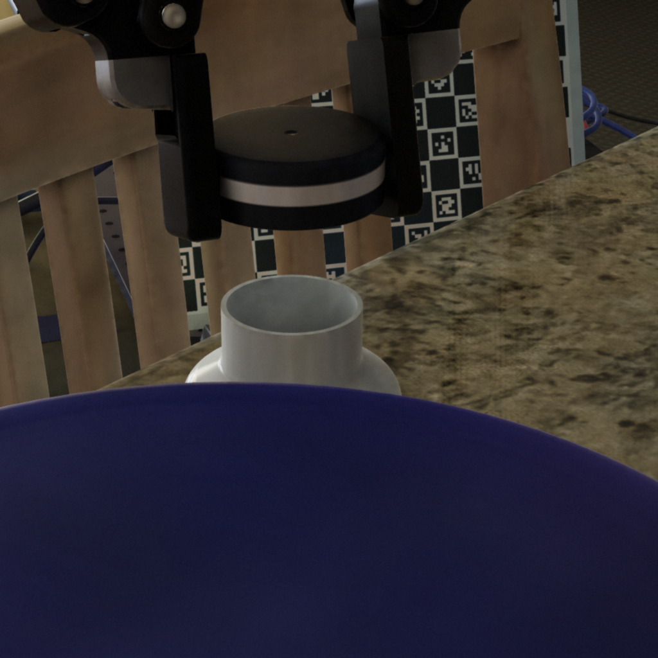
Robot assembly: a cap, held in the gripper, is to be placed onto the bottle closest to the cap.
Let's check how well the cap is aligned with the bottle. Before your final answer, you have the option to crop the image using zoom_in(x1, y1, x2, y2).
zoom_in(100, 40, 460, 400)
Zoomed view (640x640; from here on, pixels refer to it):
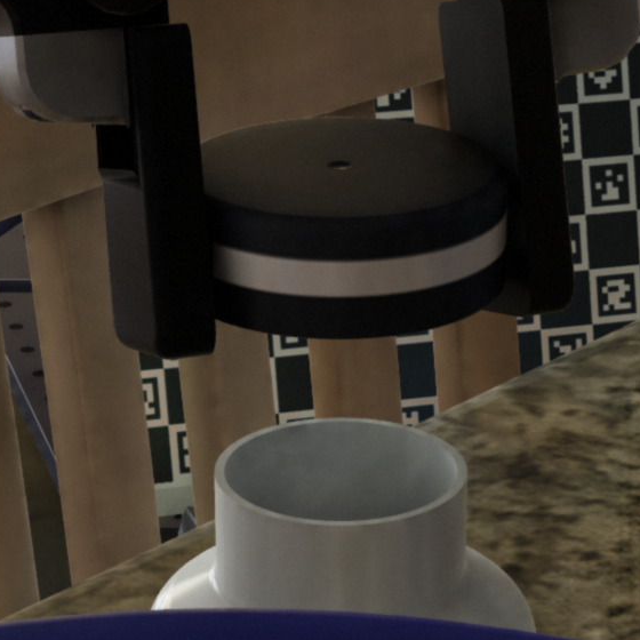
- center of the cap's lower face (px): (339, 279)
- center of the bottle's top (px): (340, 469)
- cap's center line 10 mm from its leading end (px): (339, 200)
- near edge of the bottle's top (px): (340, 525)
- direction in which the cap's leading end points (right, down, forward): [-0.01, 0.90, 0.43]

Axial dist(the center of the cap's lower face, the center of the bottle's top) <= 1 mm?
no
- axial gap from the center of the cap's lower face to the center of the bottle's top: 26.8 mm
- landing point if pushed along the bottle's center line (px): (339, 481)

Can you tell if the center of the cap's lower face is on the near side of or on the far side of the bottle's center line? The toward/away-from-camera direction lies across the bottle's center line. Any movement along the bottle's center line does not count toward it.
near side

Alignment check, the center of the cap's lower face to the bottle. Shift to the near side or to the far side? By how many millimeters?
far side, 3.5 mm

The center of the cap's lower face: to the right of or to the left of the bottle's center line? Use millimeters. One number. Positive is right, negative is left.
-0.1

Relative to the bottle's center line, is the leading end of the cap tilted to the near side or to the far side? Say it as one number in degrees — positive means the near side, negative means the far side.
0.8
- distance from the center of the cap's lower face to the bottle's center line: 3.5 mm
